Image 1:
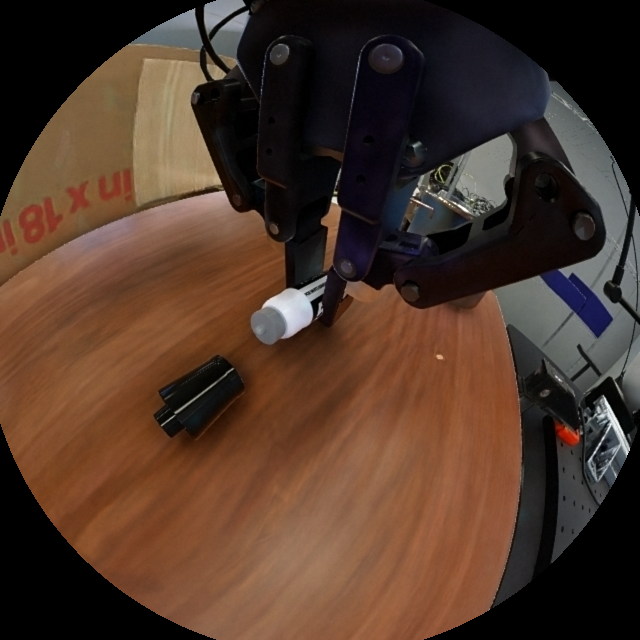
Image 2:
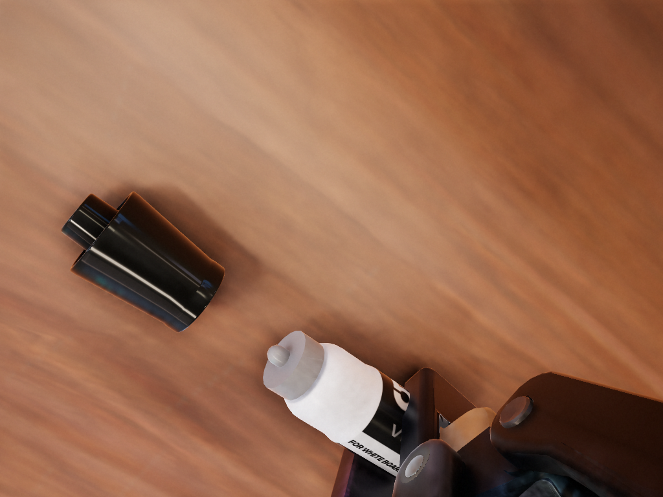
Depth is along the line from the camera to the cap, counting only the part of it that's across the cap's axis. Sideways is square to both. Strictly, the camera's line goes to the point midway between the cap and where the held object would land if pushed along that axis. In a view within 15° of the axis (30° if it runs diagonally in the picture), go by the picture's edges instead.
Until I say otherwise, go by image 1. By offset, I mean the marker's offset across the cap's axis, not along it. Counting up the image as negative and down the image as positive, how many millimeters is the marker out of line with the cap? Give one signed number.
-5.6 mm
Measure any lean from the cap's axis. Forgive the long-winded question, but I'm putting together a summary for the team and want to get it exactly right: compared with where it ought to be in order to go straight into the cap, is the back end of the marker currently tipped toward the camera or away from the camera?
Away
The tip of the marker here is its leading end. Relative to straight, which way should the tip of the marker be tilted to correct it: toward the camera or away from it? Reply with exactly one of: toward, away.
away
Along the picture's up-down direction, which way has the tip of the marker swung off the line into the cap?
Upward
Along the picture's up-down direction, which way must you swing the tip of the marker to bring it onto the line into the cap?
Downward
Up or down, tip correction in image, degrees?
Down 2°
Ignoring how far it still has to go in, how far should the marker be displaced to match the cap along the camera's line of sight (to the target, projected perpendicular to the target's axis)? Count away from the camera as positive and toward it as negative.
+3.5 mm
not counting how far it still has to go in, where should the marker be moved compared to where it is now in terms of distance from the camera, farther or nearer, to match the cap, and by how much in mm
farther, 3.5 mm
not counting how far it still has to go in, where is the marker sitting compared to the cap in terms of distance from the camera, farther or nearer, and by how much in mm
nearer, 3.5 mm
